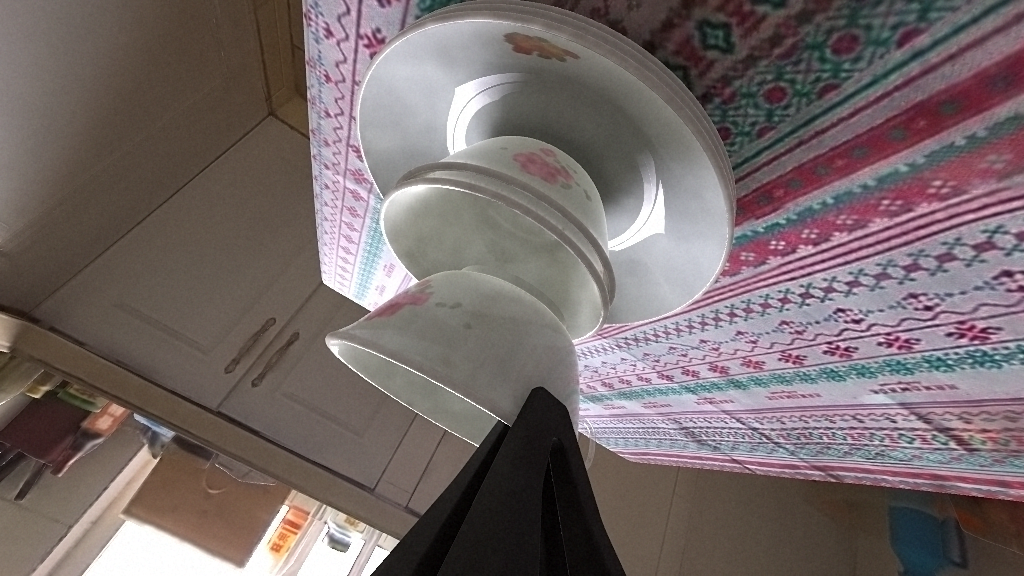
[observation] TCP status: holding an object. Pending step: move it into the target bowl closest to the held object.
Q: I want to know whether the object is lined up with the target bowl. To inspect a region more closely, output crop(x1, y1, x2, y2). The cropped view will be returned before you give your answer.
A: crop(230, 0, 790, 560)
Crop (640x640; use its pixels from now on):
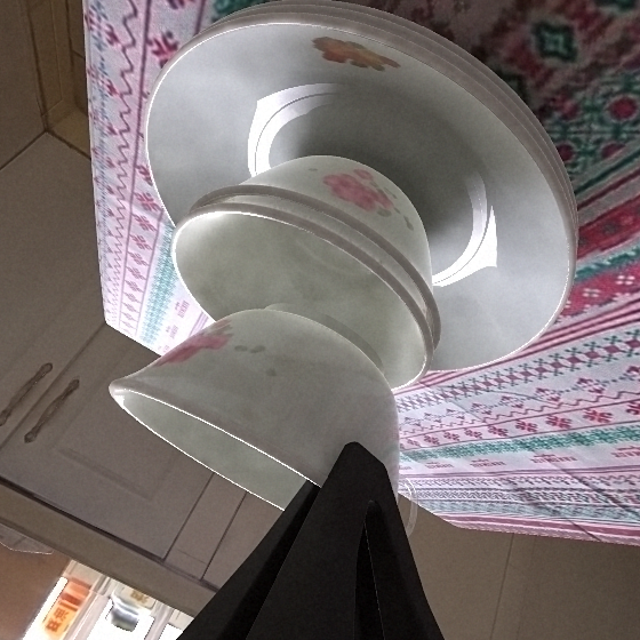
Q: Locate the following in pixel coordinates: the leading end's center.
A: [320, 348]
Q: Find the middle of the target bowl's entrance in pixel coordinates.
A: [293, 317]
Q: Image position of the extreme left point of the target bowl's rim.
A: [175, 256]
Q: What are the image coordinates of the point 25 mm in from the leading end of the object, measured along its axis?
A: [290, 402]
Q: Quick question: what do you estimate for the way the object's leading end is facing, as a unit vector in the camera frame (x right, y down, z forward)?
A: [0.44, -0.78, 0.45]
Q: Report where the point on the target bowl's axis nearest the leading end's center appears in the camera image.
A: [289, 326]
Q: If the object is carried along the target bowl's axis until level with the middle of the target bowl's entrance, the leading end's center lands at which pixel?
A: [324, 339]
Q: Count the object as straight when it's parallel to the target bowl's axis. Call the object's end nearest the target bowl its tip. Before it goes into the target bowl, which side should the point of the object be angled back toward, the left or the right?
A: It should be angled back toward the left.
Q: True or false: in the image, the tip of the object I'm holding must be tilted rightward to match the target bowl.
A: False
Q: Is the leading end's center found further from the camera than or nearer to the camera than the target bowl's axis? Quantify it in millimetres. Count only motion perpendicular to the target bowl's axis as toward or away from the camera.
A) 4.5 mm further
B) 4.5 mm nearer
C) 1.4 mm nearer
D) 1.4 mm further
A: A
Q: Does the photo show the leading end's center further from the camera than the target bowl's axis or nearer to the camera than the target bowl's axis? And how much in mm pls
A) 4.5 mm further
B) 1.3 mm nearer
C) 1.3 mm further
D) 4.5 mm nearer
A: A
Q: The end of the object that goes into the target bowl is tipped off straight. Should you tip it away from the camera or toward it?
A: away
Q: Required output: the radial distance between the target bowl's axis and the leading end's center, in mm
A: 15.4
